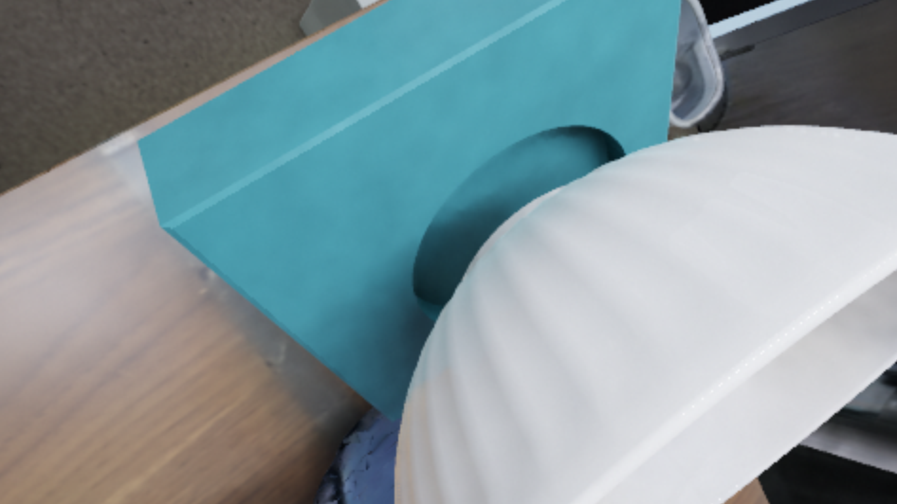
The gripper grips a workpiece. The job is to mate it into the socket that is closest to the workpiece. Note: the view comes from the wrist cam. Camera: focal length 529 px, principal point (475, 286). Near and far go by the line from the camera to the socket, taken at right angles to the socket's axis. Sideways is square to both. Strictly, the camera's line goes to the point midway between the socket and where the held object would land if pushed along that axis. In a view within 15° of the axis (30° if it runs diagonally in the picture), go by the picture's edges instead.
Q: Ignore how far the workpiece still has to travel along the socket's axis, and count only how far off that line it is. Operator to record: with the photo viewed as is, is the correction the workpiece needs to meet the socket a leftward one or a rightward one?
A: Rightward
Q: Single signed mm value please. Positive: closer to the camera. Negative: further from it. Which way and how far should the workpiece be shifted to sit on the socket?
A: -13.7
